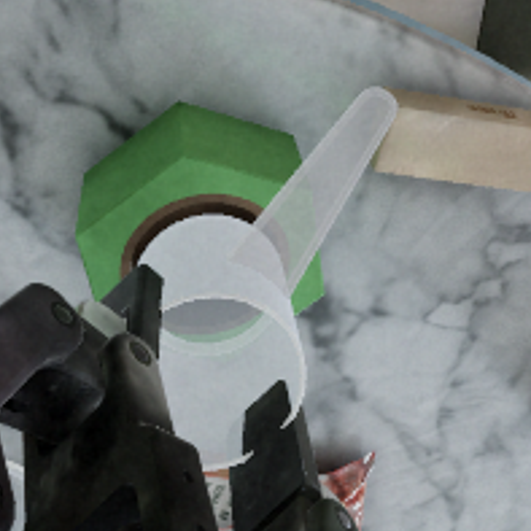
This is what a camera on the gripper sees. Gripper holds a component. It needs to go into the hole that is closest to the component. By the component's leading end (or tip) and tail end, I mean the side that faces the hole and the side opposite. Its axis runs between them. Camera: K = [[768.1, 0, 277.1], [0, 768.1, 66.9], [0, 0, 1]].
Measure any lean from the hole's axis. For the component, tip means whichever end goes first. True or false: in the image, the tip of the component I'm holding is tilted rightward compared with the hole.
True

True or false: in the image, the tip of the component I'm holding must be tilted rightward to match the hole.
False

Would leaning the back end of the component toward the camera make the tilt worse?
Yes

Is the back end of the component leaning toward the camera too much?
Yes
